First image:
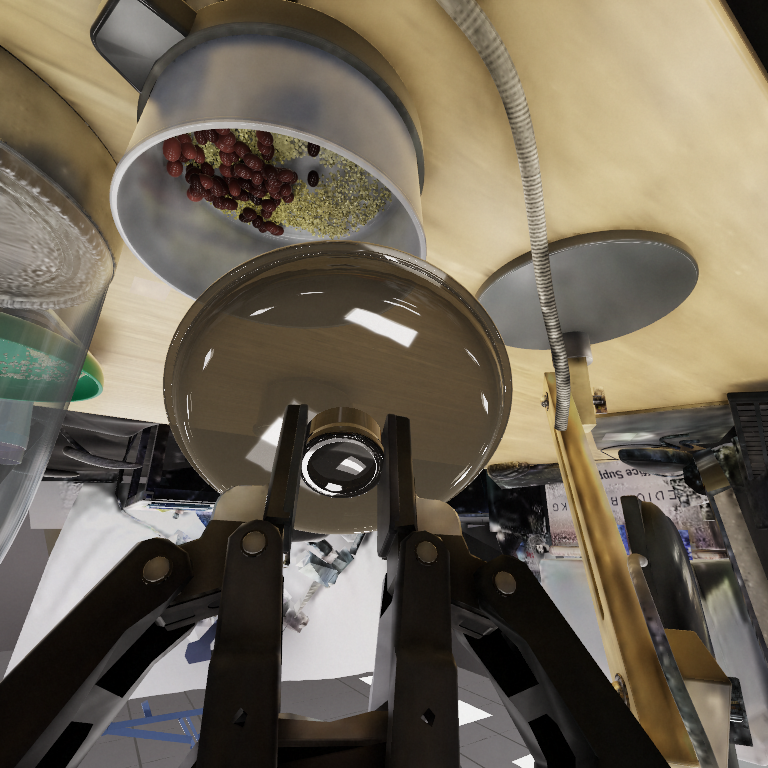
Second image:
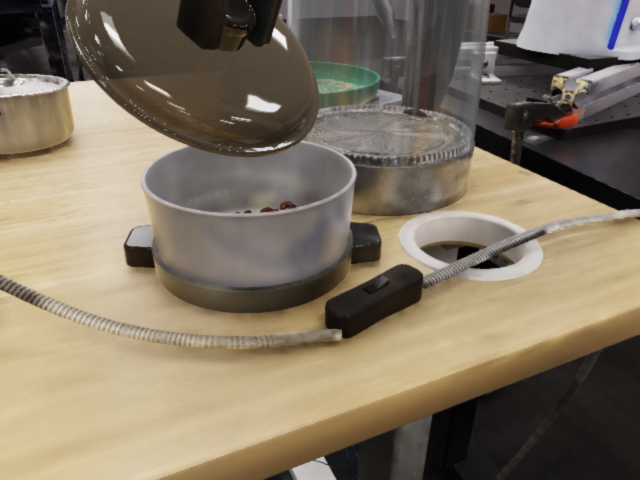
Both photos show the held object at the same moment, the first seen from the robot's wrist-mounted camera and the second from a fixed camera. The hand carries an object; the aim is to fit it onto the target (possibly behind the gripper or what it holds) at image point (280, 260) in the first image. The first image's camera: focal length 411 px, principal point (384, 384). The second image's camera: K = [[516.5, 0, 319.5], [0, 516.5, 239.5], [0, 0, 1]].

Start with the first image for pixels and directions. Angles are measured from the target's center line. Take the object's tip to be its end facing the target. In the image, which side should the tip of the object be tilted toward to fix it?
Left
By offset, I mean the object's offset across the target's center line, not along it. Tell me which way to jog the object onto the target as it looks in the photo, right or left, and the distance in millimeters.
Left, 29.4 millimeters
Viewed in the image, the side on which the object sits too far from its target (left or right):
Right
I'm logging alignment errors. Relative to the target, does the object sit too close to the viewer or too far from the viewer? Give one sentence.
It sits too close to the viewer.
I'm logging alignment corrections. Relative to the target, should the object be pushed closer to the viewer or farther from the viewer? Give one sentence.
It should be pushed farther from the viewer.
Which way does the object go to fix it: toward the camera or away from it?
Away from the camera, 8.6 mm.
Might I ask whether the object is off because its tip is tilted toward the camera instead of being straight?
No
